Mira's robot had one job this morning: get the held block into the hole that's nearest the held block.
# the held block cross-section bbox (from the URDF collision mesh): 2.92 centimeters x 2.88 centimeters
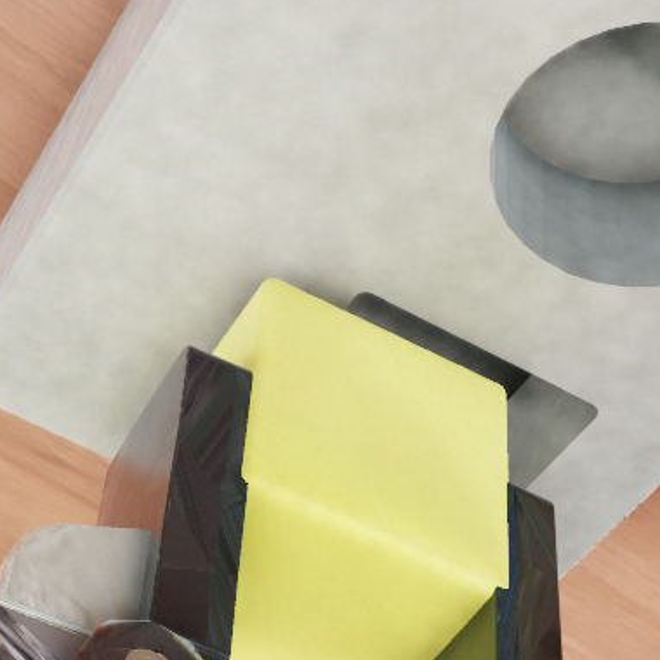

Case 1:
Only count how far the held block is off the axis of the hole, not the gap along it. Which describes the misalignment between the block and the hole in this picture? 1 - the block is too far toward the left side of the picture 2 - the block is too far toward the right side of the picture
1
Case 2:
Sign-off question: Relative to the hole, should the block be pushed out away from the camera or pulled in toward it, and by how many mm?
Out away from the camera, 4.0 mm
